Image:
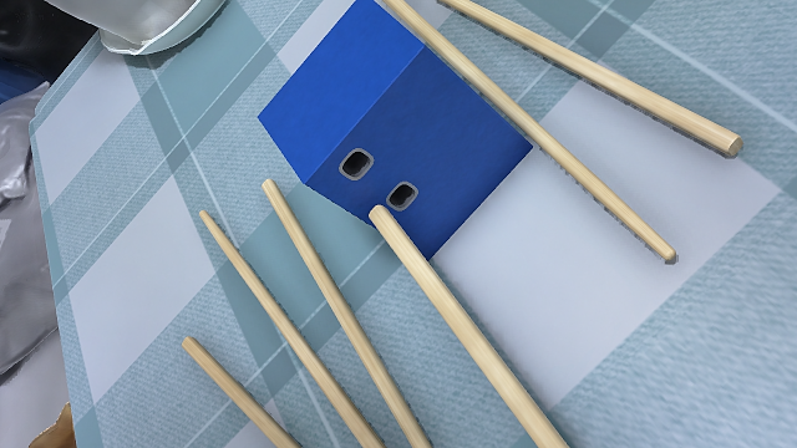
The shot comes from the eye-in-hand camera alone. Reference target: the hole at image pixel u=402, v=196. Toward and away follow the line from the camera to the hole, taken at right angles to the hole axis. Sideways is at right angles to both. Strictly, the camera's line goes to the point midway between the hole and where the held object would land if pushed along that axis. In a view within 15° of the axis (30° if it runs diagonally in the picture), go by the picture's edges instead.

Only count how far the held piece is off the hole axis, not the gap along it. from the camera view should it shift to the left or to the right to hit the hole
to the right
